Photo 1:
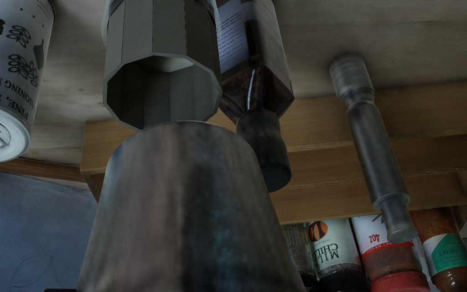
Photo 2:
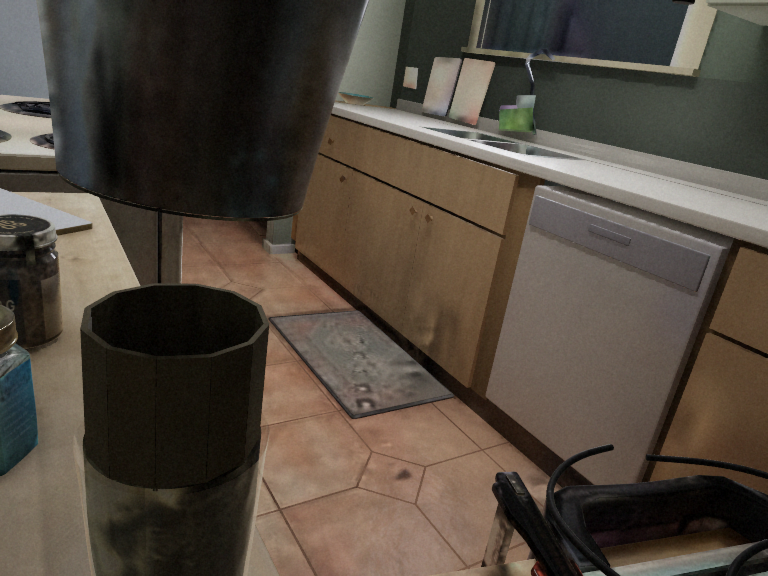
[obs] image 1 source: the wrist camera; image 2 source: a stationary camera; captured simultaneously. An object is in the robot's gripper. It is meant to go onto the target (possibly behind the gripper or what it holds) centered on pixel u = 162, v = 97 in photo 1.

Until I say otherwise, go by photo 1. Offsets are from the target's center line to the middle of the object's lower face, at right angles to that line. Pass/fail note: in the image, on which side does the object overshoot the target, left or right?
Right
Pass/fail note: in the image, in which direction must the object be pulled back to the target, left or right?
Left
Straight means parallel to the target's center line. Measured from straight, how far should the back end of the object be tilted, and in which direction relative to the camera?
4.4°, away from the camera
